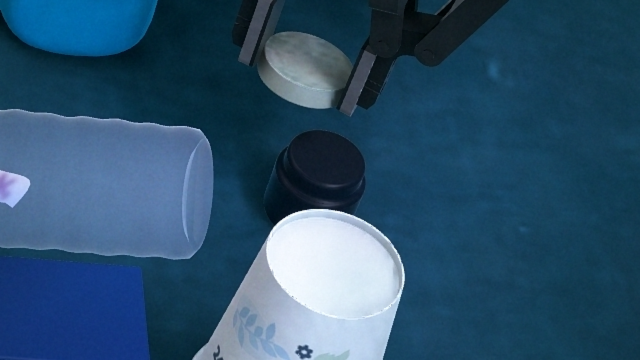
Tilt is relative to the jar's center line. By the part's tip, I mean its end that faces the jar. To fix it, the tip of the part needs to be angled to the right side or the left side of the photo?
It needs to be angled to the right side.
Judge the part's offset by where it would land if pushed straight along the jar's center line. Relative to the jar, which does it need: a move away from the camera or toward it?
toward
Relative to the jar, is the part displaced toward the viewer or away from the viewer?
Away from the viewer
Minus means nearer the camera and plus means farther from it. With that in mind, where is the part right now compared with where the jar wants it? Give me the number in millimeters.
+7.8 mm
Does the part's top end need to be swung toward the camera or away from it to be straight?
The top end needs to be swung toward the camera.
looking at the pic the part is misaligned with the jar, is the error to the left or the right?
to the left
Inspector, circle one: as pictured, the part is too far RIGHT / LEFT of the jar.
Left
